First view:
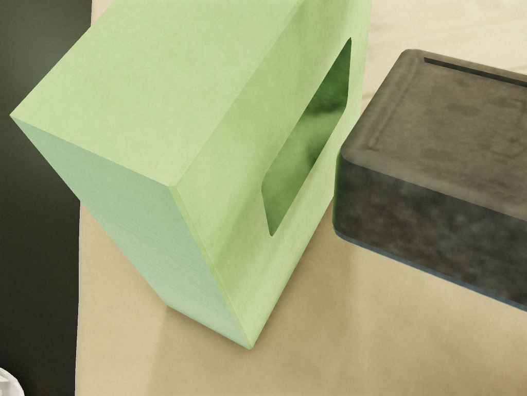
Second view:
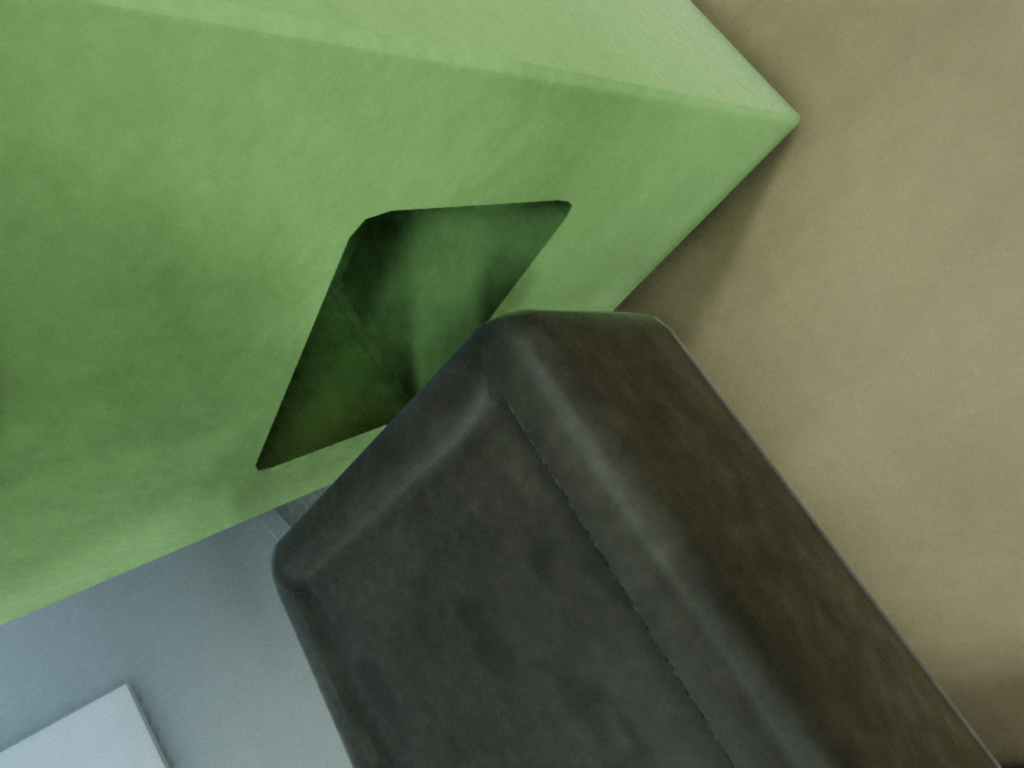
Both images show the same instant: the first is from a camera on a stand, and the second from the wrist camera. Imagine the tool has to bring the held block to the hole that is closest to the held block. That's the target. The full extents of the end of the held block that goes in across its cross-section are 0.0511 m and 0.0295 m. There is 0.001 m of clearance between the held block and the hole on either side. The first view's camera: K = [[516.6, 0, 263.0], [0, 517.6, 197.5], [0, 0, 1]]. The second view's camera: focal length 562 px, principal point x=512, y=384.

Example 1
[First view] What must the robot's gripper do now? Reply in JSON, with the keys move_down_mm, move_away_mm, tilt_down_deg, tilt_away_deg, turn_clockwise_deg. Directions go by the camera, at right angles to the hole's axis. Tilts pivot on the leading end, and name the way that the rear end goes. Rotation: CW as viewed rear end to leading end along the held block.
{"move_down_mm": 5.7, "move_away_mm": 0.5, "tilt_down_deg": 3, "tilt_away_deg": 2, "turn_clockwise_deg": -12}
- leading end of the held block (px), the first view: x=365, y=136
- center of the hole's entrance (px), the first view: x=310, y=138
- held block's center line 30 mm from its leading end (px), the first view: x=479, y=171
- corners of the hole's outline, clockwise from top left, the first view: x=352, y=32, x=347, y=106, x=270, y=240, x=259, y=183
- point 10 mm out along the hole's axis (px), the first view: x=343, y=151
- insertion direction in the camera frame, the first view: [-0.88, -0.37, 0.31]
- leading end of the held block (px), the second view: x=447, y=428
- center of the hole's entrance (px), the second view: x=400, y=350
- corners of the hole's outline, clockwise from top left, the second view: x=359, y=212, x=580, y=198, x=418, y=412, x=251, y=475
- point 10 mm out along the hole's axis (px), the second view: x=437, y=410
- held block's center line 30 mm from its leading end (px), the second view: x=583, y=664
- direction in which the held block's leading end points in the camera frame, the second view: [-0.51, -0.81, 0.28]
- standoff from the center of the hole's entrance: 14 mm
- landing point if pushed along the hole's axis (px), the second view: x=389, y=336
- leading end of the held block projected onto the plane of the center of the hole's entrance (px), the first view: x=317, y=118
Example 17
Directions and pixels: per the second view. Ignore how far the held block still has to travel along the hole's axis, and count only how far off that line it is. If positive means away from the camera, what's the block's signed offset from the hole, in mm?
-6 mm
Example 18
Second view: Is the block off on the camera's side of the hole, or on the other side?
the camera's side
